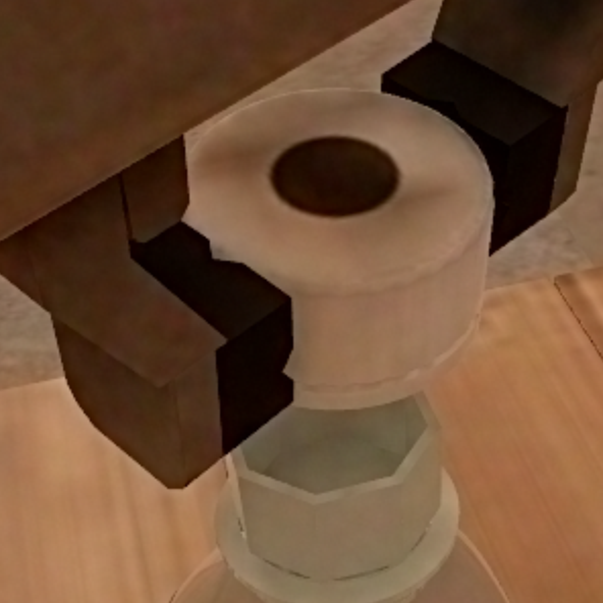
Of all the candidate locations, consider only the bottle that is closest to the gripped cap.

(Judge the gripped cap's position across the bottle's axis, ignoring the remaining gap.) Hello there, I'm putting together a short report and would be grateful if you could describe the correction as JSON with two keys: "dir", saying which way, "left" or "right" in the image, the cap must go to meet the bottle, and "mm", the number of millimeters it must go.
{"dir": "left", "mm": 1.8}
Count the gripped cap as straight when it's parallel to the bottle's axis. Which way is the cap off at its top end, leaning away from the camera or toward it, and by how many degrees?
Toward the camera, 5°
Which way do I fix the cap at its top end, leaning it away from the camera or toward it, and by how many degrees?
Away from the camera, 5°
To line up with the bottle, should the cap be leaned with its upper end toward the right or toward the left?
Its upper end should be leaned toward the left.
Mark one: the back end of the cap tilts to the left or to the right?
right
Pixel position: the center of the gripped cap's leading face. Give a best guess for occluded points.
(334, 304)
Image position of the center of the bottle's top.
(327, 421)
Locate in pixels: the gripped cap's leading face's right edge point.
(479, 298)
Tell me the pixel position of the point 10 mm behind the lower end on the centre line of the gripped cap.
(334, 233)
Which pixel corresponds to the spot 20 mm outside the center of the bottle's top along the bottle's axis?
(316, 286)
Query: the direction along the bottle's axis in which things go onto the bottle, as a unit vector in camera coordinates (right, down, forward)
[0.07, 0.70, 0.71]
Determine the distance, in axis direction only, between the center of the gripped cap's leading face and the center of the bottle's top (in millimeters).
16.3 mm
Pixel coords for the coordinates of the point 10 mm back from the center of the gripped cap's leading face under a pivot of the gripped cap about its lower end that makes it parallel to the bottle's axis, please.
(329, 228)
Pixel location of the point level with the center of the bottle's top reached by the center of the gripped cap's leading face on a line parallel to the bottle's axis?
(342, 413)
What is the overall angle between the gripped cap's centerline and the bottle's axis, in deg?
6 deg
